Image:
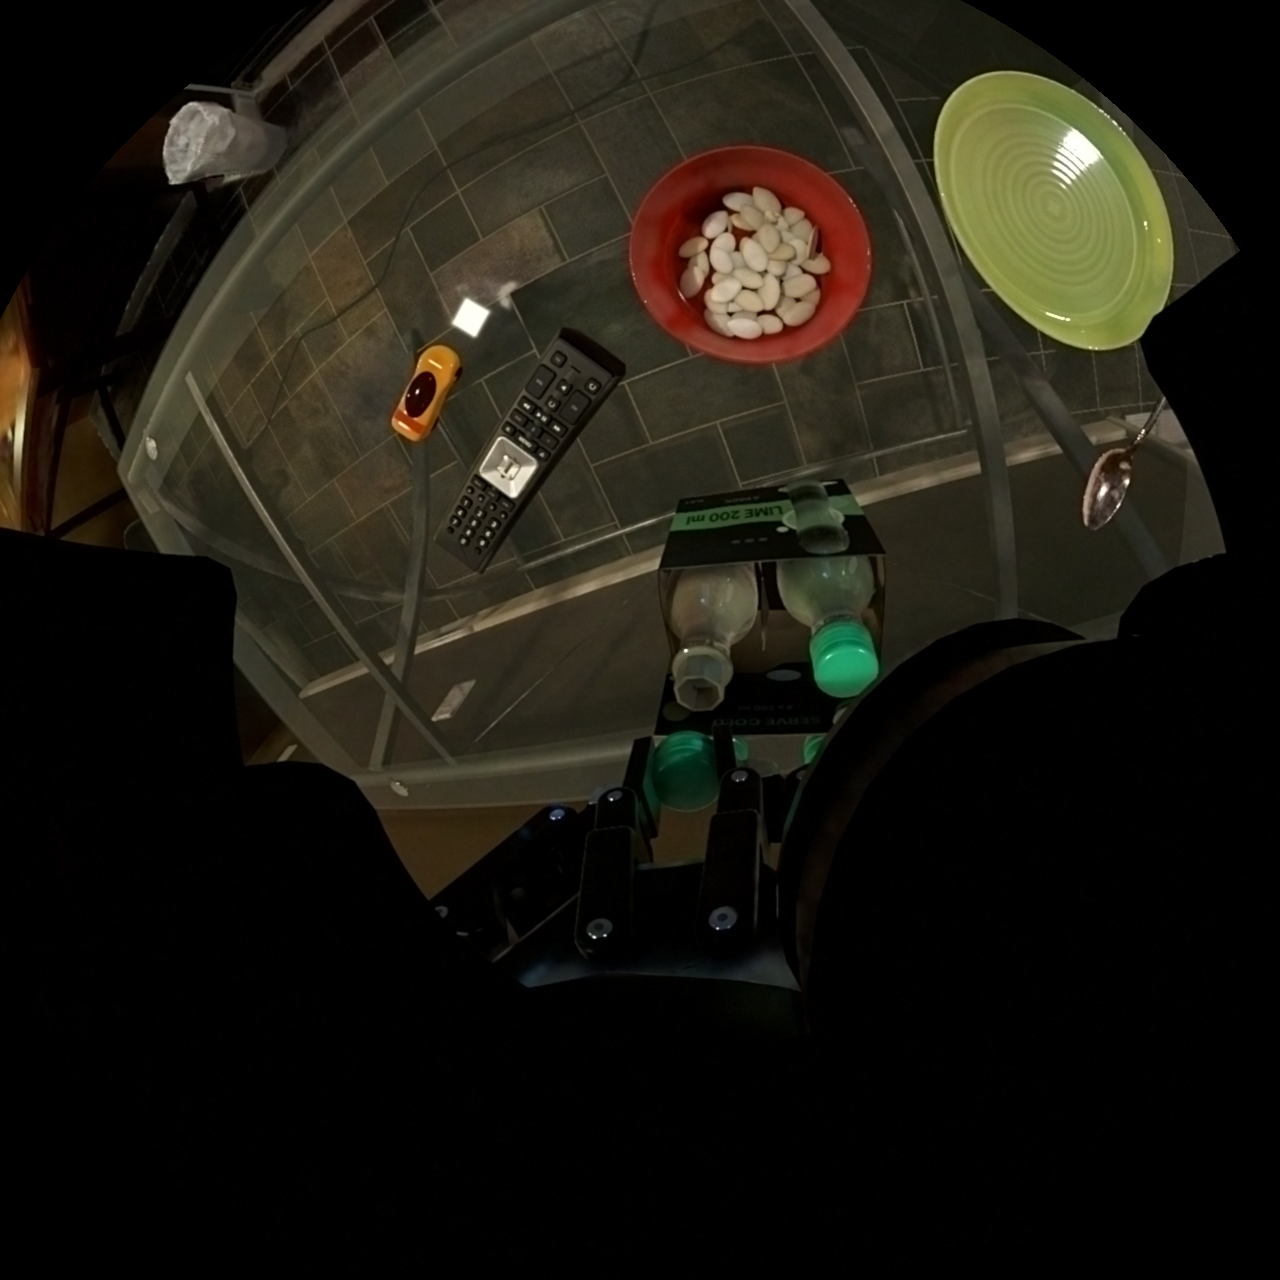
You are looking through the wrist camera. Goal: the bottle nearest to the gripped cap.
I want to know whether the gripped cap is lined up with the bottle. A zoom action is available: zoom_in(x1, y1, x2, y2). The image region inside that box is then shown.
zoom_in(560, 660, 760, 860)
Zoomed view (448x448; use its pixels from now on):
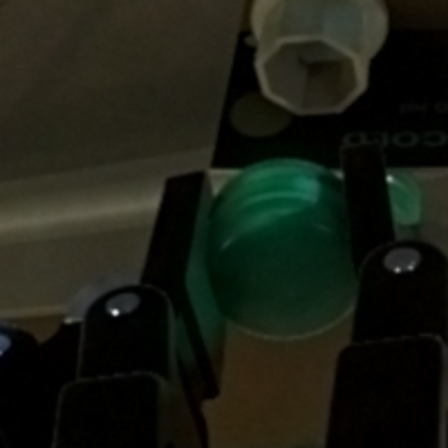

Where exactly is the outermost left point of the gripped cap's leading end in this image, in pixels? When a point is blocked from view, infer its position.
[208, 213]

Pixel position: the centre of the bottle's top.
[310, 75]

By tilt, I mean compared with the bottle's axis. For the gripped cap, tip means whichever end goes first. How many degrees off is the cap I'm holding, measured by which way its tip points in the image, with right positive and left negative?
-5°

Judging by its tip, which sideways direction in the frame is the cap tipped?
Left

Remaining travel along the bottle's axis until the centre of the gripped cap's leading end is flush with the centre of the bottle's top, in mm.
28.1 mm

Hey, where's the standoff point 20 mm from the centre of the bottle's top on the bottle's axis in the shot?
[298, 155]

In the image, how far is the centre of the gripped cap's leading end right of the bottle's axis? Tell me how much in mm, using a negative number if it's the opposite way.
-0.5

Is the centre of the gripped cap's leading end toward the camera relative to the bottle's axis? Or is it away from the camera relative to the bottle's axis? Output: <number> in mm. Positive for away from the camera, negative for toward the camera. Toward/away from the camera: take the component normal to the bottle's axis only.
8.3

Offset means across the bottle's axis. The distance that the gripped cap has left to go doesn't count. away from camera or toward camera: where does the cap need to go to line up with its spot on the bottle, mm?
toward camera, 8.3 mm

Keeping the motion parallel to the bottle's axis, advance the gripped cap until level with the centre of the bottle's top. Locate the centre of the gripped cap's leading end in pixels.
[303, 107]

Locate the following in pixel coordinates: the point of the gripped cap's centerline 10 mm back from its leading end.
[284, 256]

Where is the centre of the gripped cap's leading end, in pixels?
[284, 222]

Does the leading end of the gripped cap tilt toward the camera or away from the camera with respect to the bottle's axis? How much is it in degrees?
17° away

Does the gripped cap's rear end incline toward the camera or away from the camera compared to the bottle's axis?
toward

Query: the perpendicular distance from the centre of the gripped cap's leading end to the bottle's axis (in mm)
8.3
